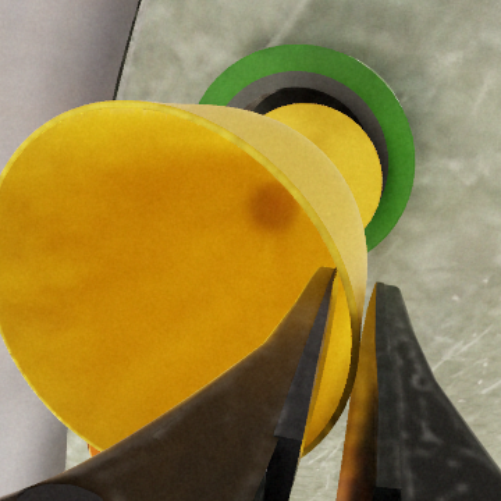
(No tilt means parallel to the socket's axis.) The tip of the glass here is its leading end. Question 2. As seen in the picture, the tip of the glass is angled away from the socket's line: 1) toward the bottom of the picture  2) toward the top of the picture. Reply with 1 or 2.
1
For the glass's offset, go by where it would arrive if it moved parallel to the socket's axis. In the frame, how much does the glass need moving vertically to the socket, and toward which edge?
6.0 mm, toward the top edge
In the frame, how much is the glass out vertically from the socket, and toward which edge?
6.0 mm, toward the bottom edge
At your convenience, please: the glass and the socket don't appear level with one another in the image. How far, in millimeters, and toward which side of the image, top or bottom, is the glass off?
Toward the bottom, 6.0 mm
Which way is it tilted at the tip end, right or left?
right
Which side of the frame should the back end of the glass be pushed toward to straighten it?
Right
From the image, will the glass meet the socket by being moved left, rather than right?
Yes
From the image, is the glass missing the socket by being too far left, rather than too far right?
No
